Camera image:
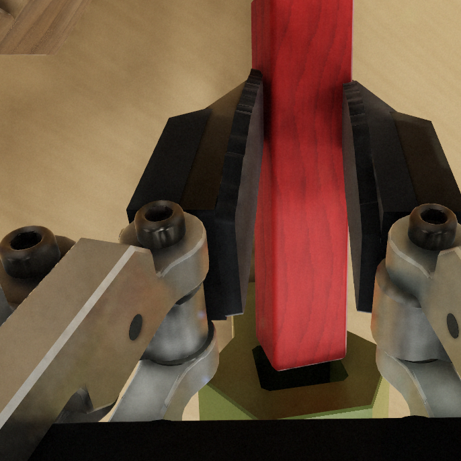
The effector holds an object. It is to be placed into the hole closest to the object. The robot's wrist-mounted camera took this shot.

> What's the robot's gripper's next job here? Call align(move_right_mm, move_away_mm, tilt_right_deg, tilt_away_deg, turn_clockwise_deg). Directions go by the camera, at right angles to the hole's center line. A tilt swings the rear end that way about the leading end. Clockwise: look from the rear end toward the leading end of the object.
align(-0.4, -2.0, 0, 0, 7)
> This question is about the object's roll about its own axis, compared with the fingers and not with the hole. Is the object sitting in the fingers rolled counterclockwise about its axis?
Yes
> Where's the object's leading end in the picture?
(299,349)
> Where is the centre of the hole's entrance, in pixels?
(298,362)
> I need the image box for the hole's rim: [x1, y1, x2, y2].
[251, 337, 350, 392]
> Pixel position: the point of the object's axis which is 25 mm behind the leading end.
(300,251)
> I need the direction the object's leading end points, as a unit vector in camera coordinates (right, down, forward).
[-0.01, 0.98, 0.21]
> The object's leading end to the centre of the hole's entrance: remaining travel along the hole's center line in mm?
2 mm
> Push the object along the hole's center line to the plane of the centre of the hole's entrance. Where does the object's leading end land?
(300,357)
